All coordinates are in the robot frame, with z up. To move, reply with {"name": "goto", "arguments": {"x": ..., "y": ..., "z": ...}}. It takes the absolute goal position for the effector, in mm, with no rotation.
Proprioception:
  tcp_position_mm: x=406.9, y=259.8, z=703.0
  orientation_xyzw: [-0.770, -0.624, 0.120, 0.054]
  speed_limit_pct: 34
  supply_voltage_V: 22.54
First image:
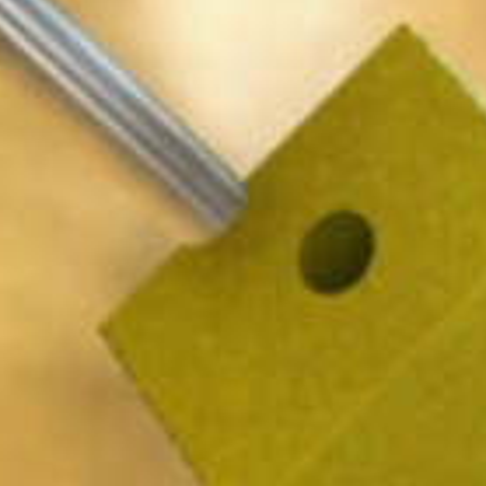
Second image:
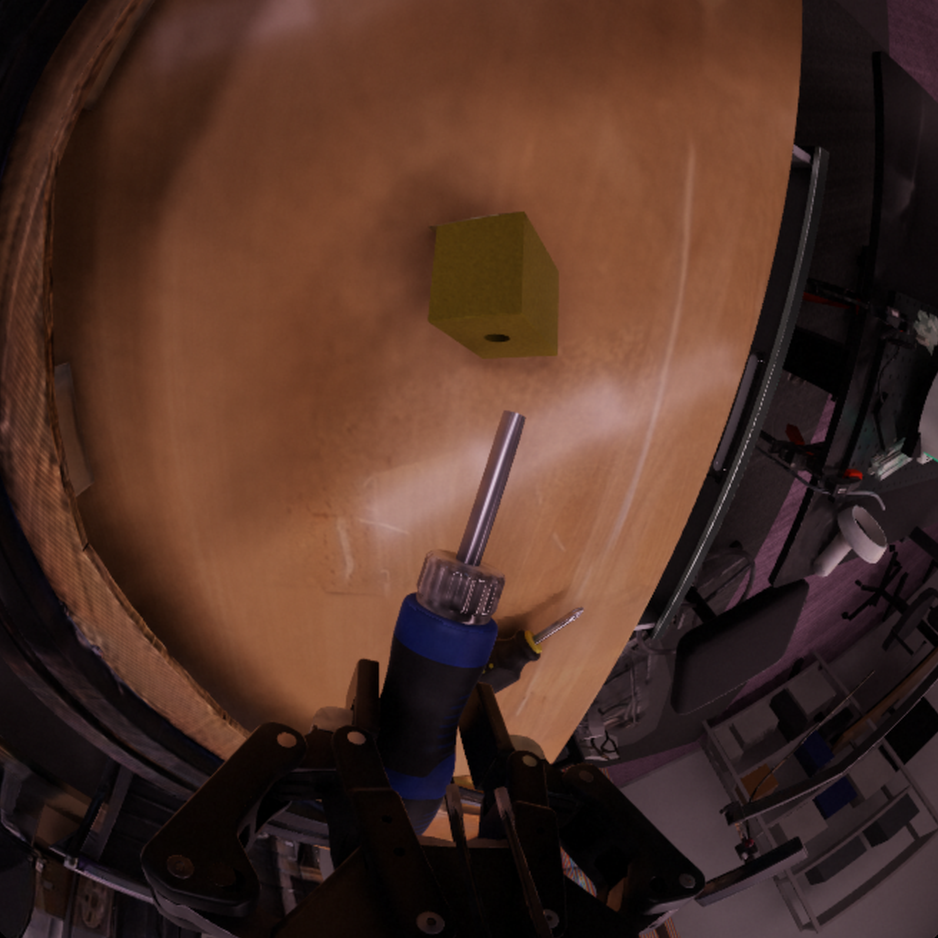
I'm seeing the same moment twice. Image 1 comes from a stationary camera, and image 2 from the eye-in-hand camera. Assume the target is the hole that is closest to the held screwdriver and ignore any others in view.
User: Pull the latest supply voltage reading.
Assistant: 22.54 V
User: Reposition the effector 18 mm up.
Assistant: {"name": "goto", "arguments": {"x": 406.9, "y": 259.8, "z": 721.0}}
